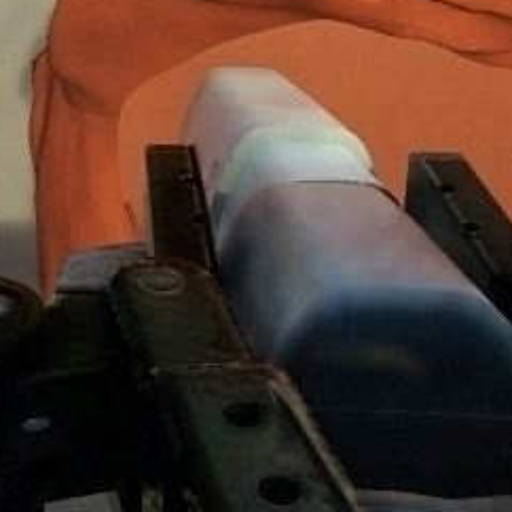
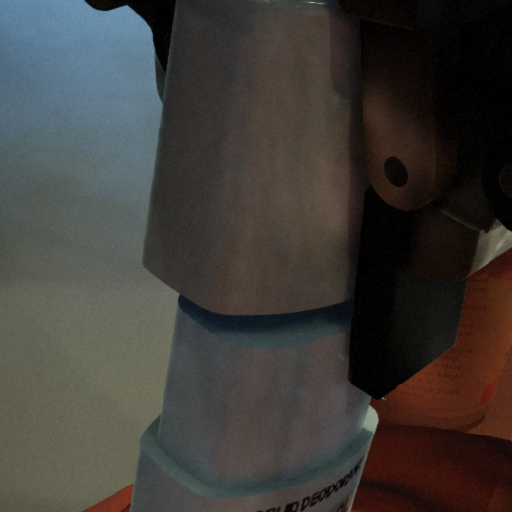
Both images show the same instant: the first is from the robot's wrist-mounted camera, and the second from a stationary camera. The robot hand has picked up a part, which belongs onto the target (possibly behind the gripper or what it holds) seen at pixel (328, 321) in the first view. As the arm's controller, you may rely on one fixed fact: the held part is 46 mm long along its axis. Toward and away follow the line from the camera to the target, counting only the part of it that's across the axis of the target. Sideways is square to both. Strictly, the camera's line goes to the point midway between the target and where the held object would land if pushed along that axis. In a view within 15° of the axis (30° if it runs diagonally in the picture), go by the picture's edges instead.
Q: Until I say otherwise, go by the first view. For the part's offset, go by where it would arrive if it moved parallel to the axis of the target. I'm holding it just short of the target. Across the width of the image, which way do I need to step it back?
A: To the right.

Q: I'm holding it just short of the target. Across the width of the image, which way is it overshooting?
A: To the left.
